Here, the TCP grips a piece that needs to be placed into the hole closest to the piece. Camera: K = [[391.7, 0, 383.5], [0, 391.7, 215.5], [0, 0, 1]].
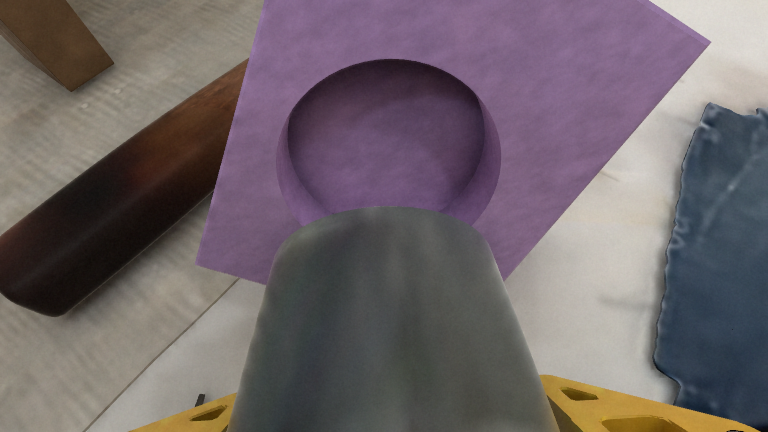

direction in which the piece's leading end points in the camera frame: [-0.04, -0.79, 0.61]

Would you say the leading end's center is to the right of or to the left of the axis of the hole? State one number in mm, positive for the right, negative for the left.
-3.2

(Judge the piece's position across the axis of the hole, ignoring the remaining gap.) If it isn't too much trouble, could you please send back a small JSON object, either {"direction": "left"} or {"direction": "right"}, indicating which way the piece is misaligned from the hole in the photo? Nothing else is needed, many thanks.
{"direction": "left"}
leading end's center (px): [383, 268]
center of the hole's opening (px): [389, 175]
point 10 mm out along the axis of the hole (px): [391, 195]
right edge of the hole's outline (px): [500, 168]

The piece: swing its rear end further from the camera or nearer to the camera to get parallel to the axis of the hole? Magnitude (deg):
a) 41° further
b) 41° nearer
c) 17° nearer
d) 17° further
c
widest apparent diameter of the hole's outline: 225 px
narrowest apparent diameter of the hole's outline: 200 px

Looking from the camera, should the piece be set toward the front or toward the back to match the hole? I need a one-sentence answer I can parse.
It should be set toward the front.

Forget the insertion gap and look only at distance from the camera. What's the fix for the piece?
Move it toward the camera.
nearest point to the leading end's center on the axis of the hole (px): [393, 217]
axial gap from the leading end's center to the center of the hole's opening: 18.9 mm
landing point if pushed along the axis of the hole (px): [380, 222]
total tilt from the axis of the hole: 17°
